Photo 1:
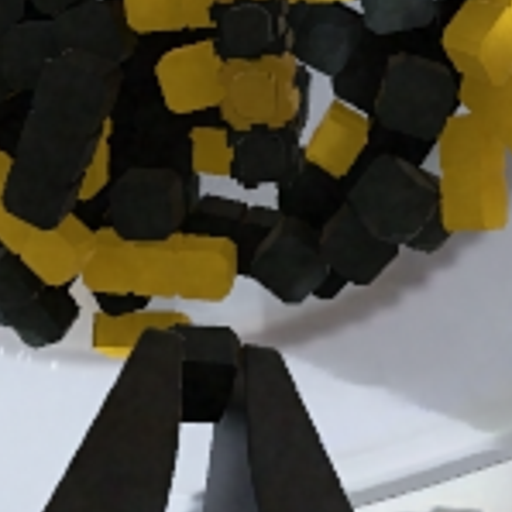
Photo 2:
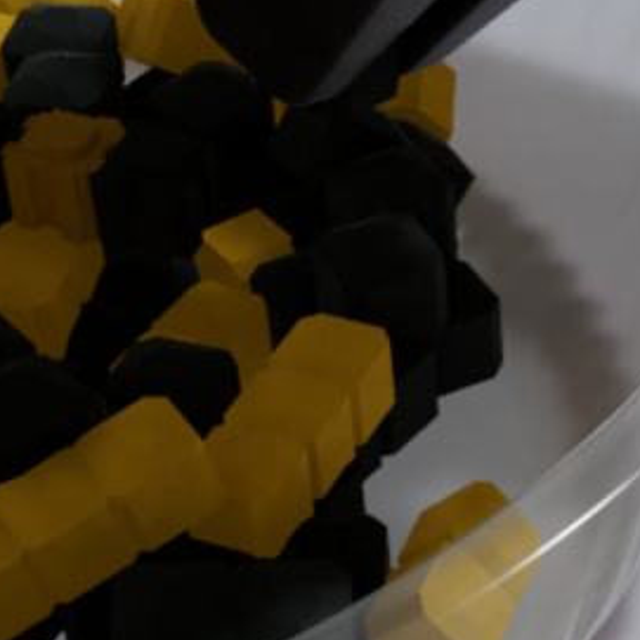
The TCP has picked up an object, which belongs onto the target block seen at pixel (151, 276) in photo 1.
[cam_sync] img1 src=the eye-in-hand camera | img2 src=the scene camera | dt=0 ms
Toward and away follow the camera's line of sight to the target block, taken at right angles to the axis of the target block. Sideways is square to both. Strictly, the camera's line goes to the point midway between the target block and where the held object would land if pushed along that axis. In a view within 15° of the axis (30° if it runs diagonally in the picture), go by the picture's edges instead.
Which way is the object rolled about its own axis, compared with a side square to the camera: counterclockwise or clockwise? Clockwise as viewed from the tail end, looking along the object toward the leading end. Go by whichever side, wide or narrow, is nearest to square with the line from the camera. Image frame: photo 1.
Clockwise
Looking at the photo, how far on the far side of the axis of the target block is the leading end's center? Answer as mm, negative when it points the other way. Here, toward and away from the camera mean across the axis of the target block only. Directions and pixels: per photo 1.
-5.3
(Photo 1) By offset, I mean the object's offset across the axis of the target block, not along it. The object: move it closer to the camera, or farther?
Farther
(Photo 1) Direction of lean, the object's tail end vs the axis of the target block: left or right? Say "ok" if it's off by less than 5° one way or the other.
Right
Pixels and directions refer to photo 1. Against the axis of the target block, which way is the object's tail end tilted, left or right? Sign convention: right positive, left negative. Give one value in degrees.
15
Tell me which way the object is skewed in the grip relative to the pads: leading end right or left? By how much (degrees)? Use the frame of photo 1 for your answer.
0°
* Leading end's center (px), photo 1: [198, 355]
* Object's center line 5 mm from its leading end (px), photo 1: [199, 384]
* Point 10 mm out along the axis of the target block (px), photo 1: [128, 312]
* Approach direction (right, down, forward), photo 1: [0.26, -0.33, 0.91]
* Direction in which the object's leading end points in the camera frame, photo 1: [0.01, -0.41, 0.91]
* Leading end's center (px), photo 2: [324, 88]
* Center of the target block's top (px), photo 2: [285, 393]
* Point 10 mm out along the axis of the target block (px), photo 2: [271, 280]
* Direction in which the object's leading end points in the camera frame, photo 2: [-0.14, 0.85, 0.51]
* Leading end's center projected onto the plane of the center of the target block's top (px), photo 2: [346, 306]
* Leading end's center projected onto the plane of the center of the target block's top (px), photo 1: [229, 278]
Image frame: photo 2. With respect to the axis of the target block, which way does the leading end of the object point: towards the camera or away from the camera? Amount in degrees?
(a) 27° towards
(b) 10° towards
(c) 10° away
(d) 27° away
b
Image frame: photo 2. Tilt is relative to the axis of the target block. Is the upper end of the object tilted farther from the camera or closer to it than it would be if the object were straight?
farther
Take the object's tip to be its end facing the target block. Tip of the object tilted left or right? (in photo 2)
Left
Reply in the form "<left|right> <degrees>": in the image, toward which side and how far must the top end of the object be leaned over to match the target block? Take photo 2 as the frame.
left 11
